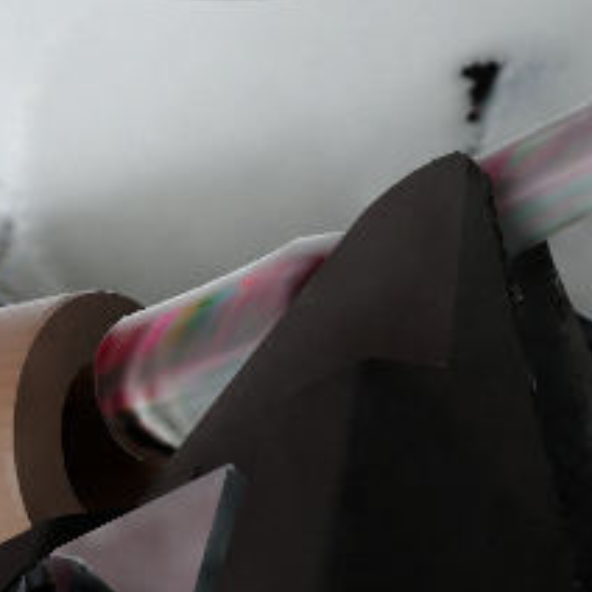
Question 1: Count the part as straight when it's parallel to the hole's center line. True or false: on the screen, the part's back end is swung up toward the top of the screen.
True
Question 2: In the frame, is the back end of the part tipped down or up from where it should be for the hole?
up
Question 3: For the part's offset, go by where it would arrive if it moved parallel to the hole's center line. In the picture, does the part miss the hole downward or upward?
It misses upward in the picture.
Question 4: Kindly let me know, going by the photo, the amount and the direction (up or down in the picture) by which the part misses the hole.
Up, 3 mm
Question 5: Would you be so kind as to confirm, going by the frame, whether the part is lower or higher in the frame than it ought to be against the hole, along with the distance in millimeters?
Higher, 3 mm
